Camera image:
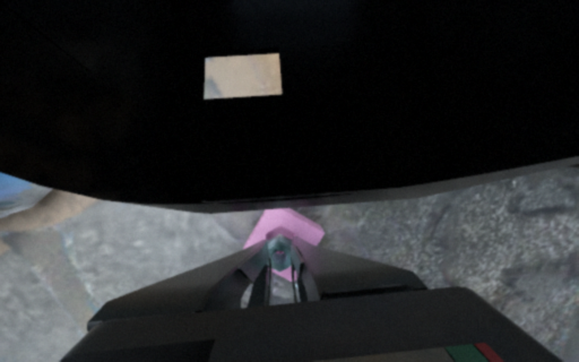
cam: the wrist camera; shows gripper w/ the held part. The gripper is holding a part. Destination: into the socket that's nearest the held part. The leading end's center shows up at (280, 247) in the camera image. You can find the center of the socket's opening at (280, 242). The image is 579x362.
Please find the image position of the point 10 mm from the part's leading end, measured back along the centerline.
(279, 256)
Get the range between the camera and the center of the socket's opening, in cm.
13.7 cm
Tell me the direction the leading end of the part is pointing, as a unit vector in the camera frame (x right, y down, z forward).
[-0.03, -0.16, 0.99]
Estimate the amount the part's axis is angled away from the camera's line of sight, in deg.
28
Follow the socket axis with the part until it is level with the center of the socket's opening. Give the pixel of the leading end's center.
(280, 237)
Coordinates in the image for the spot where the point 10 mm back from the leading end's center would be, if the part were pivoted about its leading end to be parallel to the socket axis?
(279, 255)
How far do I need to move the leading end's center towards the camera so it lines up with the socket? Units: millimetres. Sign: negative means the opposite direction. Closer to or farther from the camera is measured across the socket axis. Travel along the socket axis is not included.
-3.2
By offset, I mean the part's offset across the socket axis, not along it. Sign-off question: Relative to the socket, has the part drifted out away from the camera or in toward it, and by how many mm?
In toward the camera, 3.2 mm
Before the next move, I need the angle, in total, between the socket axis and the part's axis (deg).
3
